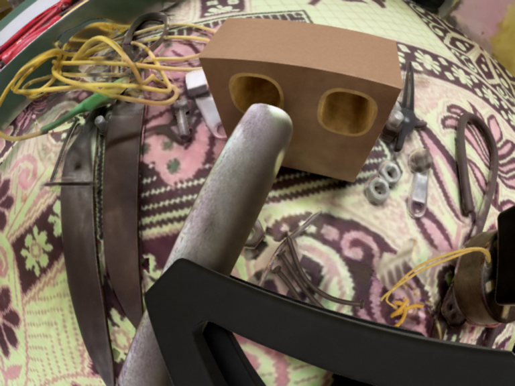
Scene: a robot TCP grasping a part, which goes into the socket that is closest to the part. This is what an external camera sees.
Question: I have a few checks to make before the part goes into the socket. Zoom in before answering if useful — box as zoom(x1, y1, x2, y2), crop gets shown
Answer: zoom(140, 0, 430, 290)
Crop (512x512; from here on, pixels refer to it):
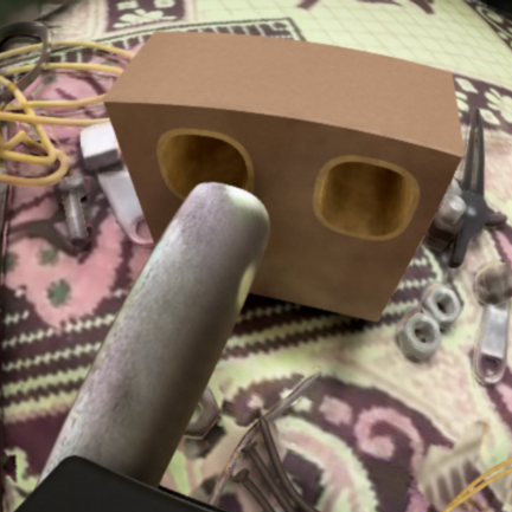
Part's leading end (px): [232, 213]
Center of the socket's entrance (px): [205, 172]
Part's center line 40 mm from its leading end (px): [135, 412]
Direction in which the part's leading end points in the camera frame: [0.40, -0.87, 0.31]
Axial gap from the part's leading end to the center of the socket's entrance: 0.009 m
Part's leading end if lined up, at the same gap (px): [191, 206]
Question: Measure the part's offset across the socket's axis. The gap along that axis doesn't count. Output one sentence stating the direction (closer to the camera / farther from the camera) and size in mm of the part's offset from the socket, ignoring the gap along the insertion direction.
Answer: The part is 2 mm closer to the camera.
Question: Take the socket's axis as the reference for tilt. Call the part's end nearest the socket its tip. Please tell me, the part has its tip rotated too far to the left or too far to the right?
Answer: Too far to the right.
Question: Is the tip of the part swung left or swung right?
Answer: It's swung right.
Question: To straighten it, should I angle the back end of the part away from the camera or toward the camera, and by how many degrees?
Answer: Toward the camera, 3 degrees
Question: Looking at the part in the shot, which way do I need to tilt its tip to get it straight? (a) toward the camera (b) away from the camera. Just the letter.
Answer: b
